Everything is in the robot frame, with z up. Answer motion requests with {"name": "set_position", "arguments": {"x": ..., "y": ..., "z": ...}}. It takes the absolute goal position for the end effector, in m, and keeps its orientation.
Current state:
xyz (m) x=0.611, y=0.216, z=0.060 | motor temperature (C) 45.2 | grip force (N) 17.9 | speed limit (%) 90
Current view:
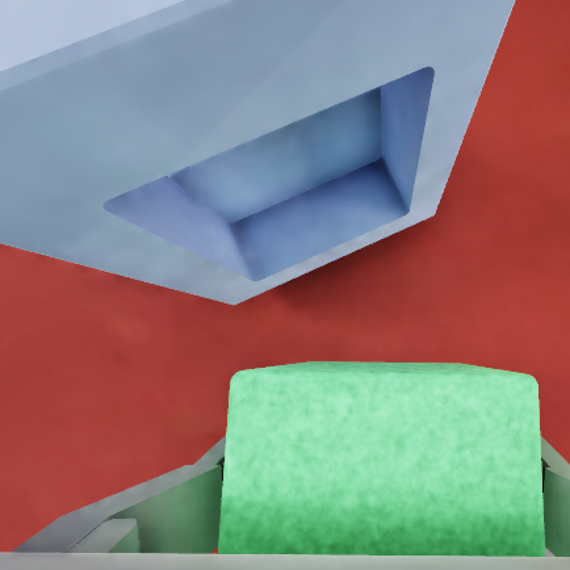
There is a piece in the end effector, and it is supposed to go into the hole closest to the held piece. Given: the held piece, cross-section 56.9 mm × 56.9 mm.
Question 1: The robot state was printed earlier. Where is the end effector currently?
x=0.611, y=0.216, z=0.060
